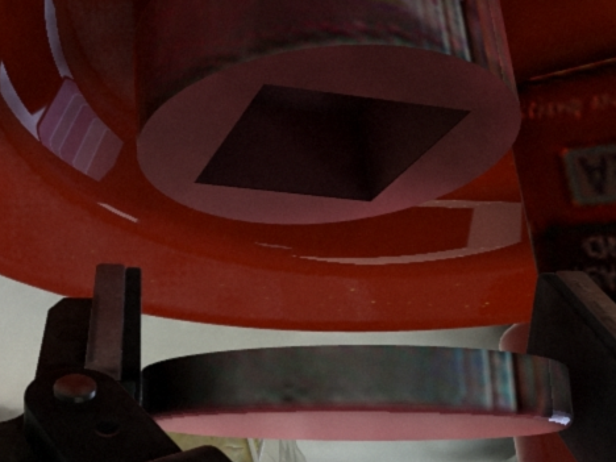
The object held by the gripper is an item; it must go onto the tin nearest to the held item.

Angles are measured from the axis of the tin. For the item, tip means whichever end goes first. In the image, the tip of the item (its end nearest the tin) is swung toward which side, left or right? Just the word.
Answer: right

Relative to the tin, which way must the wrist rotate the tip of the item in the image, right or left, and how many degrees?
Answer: Left, 3 degrees

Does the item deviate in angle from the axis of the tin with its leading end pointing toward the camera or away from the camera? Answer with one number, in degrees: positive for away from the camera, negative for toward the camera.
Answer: -8

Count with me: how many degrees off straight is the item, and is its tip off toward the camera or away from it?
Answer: 8 degrees, toward the camera.

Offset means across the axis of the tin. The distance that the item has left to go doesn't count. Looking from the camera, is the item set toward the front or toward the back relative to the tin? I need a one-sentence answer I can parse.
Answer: It is set toward the back.

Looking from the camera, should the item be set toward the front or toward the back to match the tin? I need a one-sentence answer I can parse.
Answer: It should be set toward the front.

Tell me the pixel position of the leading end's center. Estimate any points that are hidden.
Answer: [345, 375]

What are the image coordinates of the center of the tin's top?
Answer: [323, 149]

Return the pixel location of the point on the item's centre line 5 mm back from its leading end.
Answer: [347, 407]

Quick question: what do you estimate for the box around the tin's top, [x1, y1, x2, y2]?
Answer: [135, 43, 521, 224]

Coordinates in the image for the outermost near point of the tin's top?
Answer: [312, 46]

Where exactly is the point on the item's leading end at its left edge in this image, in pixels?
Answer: [145, 376]

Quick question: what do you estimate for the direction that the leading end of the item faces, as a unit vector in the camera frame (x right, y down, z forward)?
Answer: [0.02, -0.94, 0.34]

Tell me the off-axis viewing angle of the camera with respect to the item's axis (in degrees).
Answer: 83°

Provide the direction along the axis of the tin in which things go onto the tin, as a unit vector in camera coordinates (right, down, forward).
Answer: [0.00, -0.88, 0.47]

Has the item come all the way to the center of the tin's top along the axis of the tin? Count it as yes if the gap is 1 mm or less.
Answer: no

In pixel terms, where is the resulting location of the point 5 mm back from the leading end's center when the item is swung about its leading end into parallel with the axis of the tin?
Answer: [348, 406]

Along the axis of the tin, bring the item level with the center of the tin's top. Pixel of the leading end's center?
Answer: [321, 159]

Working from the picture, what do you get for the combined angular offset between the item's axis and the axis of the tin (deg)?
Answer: 8°
